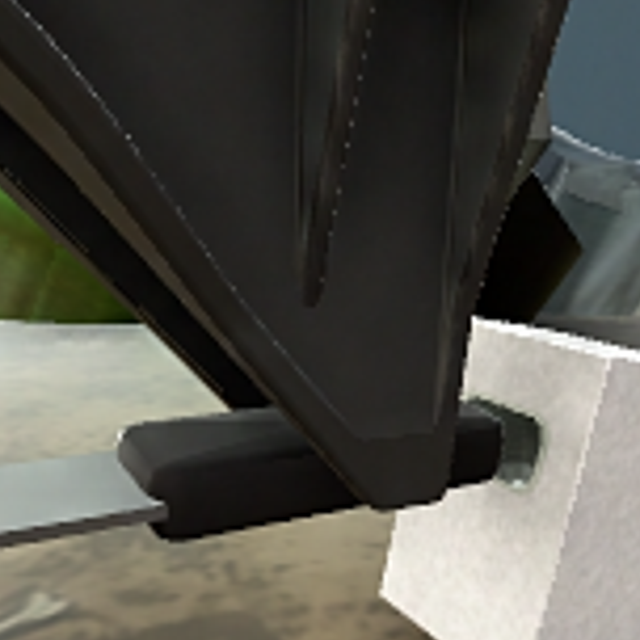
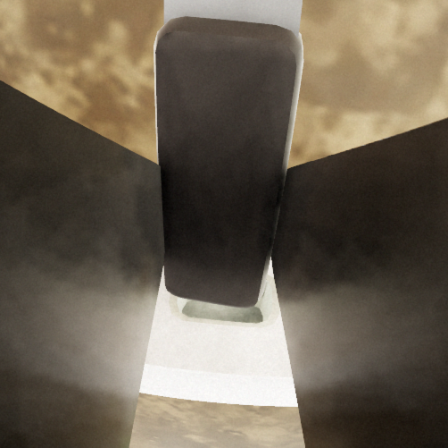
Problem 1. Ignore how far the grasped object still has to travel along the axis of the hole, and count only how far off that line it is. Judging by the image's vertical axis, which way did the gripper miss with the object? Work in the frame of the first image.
Up
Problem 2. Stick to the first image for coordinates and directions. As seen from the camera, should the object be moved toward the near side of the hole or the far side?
far
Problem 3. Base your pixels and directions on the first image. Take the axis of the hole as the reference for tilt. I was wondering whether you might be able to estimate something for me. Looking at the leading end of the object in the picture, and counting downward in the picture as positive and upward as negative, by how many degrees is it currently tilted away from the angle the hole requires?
-10°
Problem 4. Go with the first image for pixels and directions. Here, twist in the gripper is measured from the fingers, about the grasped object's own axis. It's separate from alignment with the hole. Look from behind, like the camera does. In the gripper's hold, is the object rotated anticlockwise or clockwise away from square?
It's rotated clockwise by 10 degrees.
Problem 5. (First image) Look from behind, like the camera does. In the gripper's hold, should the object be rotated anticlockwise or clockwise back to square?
It should be rotated anticlockwise by 10 degrees.
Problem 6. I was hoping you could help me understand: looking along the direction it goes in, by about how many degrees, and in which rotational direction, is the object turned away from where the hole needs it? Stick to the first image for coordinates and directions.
5° clockwise
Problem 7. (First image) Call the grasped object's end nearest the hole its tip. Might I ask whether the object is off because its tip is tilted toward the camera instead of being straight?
Yes
